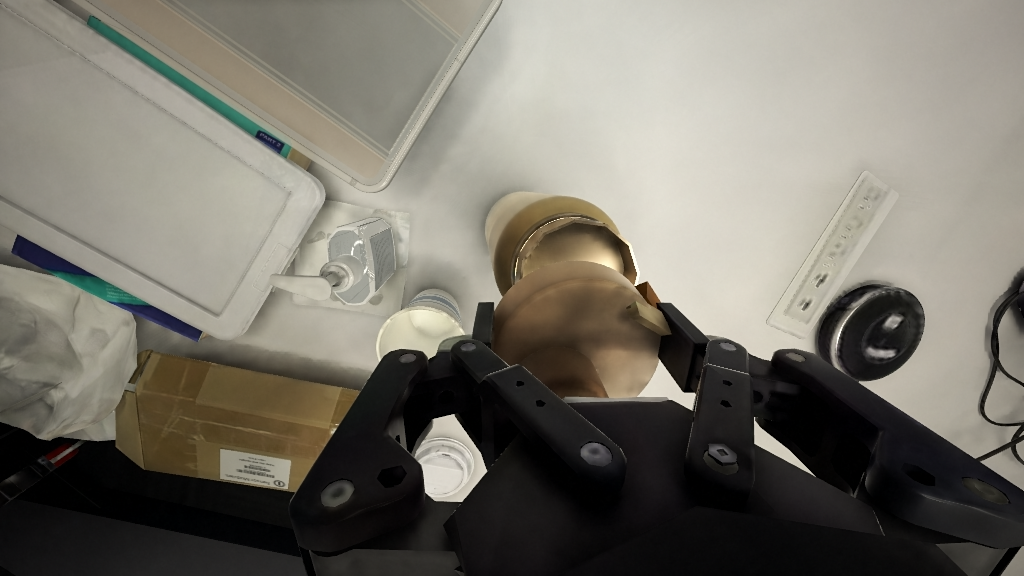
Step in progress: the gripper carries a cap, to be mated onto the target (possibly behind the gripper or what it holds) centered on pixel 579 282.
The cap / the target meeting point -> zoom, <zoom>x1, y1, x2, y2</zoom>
<zoom>370, 150, 710, 490</zoom>
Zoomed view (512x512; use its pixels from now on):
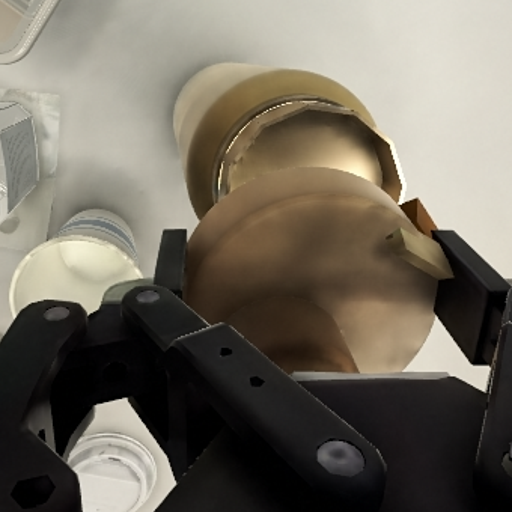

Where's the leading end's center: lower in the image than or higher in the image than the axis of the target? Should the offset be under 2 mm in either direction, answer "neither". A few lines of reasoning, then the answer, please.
Leading end at [297, 278], target at [315, 199]
Gap along the axis ≈ 26.9 mm
Pushed straight on, it lands at [279, 249]
Its miss has a component of 49.1 px down in the image
Scale that way ≈ 2.64 px/mm
Offset = 49.1 / 2.64 = 18.6 mm
So: lower

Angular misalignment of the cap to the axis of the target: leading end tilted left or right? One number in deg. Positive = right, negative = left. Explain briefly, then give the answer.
Leading end at [297, 278]
30 mm back along its center line: [323, 334]
If it were straight, that would be at [325, 322]
The difference has a component of 1.0 px left
At about 3.66 px/mm, that's 1.0 / 3.66 = 0.3 mm
Its back end leans asin(0.3 / 30) = 1° that way, so its leading end points right
So: 1

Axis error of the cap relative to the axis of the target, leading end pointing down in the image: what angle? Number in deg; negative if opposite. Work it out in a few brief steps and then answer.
Leading end at [297, 278]
30 mm back along its center line: [323, 334]
If it were straight, that would be at [325, 322]
The difference has a component of 13.0 px down in the image
At about 3.4 px/mm, that's 13.0 / 3.4 = 3.8 mm
Its back end leans asin(3.8 / 30) = 7° that way, so its leading end points up in the image
So: -7
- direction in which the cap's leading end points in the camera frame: [-0.09, -0.39, 0.92]
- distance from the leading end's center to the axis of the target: 22.3 mm
